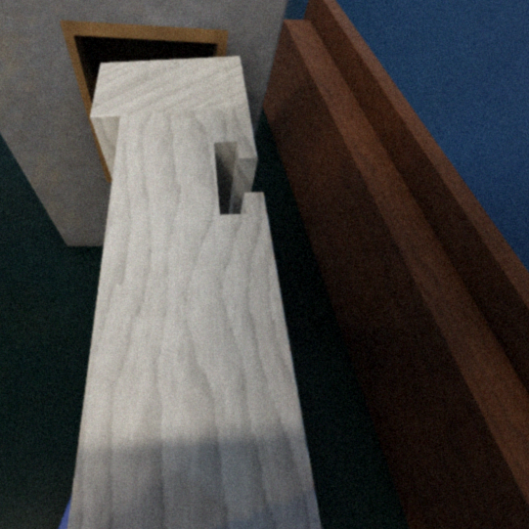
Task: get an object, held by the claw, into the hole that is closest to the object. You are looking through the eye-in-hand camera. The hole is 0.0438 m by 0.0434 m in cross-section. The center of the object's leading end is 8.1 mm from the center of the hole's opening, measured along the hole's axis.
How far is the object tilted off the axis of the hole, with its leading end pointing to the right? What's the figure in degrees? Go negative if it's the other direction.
0.5
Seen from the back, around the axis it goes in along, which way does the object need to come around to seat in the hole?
Clockwise
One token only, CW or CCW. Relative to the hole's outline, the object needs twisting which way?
CW
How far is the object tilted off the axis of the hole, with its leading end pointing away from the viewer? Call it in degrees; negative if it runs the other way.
-0.7
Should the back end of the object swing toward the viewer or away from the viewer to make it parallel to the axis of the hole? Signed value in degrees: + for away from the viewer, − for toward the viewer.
-0.7
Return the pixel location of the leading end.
(176, 137)
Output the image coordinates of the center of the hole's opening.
(154, 123)
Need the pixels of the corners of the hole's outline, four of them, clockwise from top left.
(73, 35), (217, 43), (205, 178), (111, 176)
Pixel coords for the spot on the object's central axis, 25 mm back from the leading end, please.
(176, 184)
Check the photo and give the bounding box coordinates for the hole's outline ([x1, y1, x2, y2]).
[73, 35, 217, 178]
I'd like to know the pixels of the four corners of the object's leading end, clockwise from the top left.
(100, 62), (240, 55), (227, 186), (135, 190)
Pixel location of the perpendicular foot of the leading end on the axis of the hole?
(153, 136)
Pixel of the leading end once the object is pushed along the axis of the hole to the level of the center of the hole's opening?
(176, 123)
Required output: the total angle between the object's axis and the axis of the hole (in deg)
0.8
